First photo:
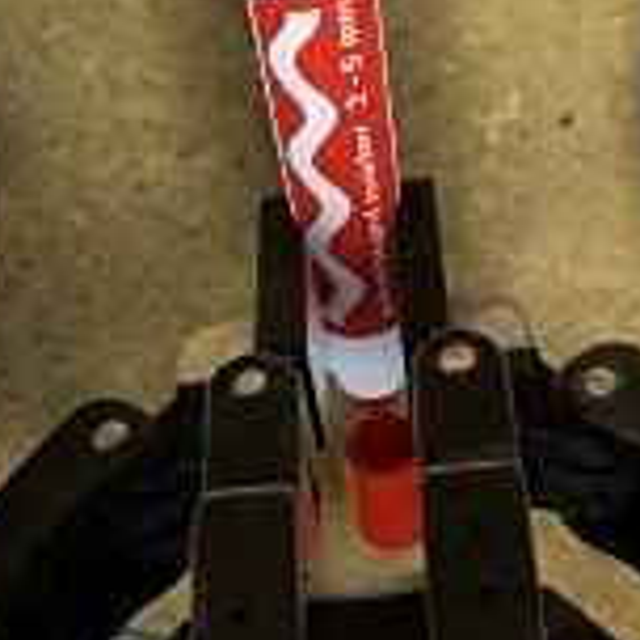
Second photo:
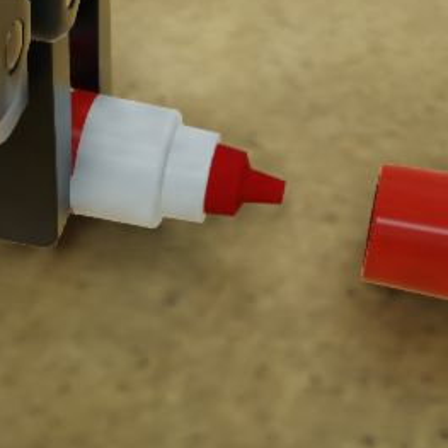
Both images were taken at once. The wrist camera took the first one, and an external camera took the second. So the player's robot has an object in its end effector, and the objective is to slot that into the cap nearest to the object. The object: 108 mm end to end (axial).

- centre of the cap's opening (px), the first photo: [385, 443]
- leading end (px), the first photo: [378, 409]
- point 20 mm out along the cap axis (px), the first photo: [373, 370]
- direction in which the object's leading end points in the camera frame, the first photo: [0.13, 0.71, 0.70]
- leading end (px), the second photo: [283, 192]
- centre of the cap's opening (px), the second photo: [371, 221]
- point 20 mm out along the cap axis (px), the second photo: [228, 195]
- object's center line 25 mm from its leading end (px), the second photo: [103, 156]
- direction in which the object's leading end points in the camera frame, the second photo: [0.98, 0.19, 0.00]
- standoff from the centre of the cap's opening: 12.5 mm
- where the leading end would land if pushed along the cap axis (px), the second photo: [373, 208]
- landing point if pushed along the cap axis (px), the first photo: [386, 453]
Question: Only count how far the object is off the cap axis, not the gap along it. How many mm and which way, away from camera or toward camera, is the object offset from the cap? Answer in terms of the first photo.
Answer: 2.6 mm toward the camera.
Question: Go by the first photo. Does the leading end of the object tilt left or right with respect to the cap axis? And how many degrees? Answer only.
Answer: 0 degrees
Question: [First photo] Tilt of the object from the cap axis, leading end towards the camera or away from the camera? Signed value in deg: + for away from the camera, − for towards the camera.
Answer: 1
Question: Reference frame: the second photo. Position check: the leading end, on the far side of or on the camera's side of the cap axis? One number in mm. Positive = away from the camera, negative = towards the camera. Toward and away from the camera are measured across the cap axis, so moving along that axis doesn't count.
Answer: -2.0
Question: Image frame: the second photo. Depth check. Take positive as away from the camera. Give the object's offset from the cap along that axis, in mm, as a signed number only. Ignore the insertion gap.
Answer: -2.0
